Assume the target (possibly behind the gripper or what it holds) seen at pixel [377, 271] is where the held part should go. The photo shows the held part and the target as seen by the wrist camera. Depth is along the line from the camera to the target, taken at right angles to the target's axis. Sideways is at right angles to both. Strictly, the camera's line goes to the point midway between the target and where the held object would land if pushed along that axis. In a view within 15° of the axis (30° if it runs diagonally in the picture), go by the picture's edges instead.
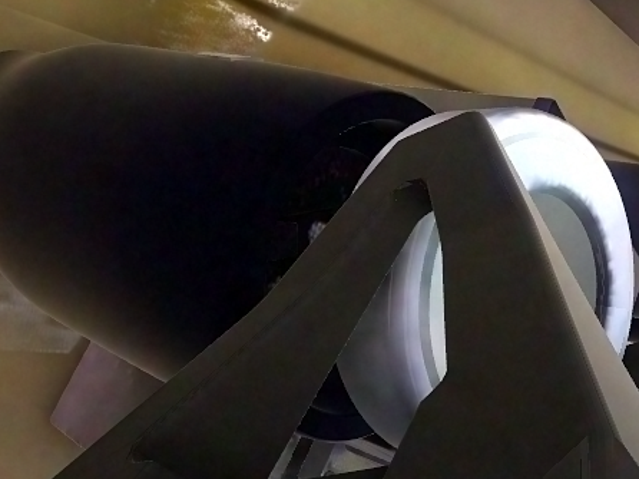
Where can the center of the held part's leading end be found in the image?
(470, 288)
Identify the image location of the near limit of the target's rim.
(271, 241)
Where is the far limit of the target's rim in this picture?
(457, 291)
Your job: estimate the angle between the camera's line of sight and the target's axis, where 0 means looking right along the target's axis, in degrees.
52°
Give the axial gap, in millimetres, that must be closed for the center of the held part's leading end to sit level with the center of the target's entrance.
32 mm
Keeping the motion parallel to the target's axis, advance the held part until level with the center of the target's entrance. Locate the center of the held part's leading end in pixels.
(331, 252)
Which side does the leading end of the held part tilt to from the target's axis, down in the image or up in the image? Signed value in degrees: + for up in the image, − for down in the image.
-5
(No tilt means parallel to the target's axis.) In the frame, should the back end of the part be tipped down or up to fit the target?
down
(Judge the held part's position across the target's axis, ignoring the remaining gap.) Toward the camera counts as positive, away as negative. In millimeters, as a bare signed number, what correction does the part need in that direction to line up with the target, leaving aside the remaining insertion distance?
-15
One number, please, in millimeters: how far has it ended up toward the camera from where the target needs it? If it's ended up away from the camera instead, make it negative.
+15 mm
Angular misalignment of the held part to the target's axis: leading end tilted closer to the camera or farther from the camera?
Farther
